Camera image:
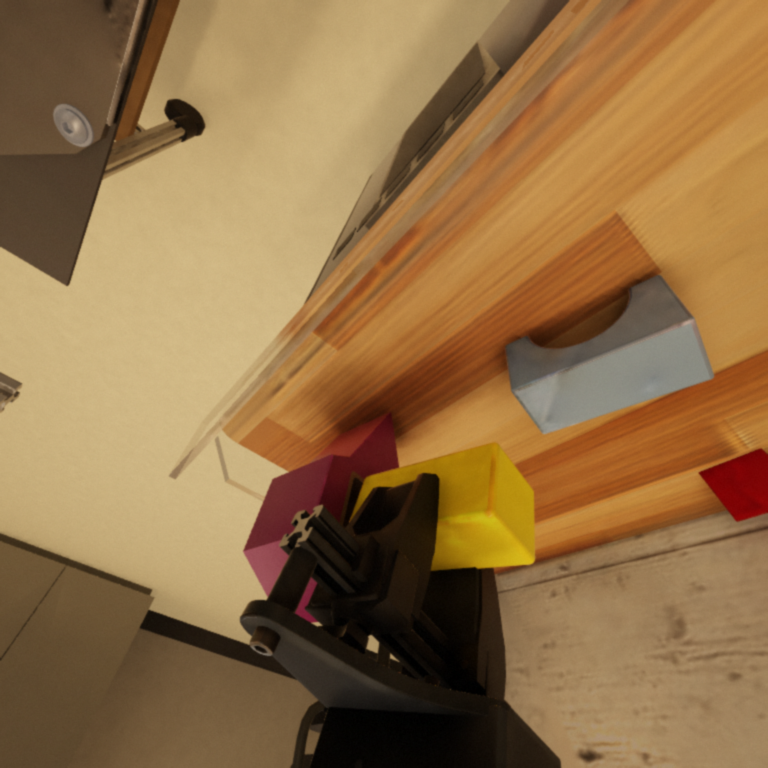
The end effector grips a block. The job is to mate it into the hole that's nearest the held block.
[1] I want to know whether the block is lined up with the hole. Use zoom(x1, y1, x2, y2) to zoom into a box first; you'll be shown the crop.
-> zoom(310, 300, 640, 630)
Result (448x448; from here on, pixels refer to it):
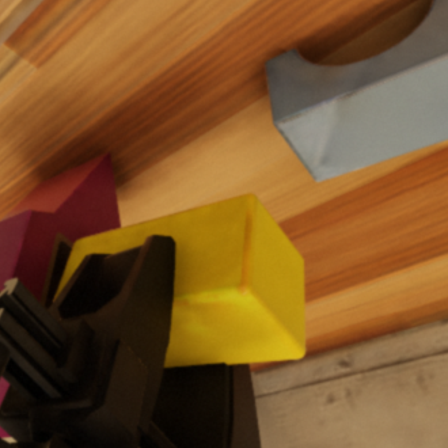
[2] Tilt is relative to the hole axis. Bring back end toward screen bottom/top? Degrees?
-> Toward screen top, 4.0°
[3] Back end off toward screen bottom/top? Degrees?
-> Toward screen bottom, 4.0°
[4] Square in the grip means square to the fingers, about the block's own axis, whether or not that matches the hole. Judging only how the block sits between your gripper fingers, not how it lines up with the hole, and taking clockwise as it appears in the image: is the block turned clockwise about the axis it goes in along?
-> No
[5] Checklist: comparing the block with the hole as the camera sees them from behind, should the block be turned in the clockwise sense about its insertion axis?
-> No
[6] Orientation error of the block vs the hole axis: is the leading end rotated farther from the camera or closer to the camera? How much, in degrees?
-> farther, 3.0 deg
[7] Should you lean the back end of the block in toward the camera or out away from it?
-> away
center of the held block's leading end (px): (88, 305)
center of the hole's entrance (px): (83, 307)
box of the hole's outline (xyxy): [38, 238, 119, 380]
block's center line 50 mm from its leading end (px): (240, 278)
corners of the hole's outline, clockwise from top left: (60, 238), (119, 287), (107, 380), (38, 333)
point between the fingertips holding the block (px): (169, 294)
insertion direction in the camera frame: [-0.78, 0.39, 0.49]
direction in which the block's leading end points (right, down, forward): [-0.76, 0.33, 0.56]
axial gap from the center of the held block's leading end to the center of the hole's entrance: 2.3 mm
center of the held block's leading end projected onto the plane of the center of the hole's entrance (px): (83, 307)
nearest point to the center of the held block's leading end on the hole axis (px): (88, 306)
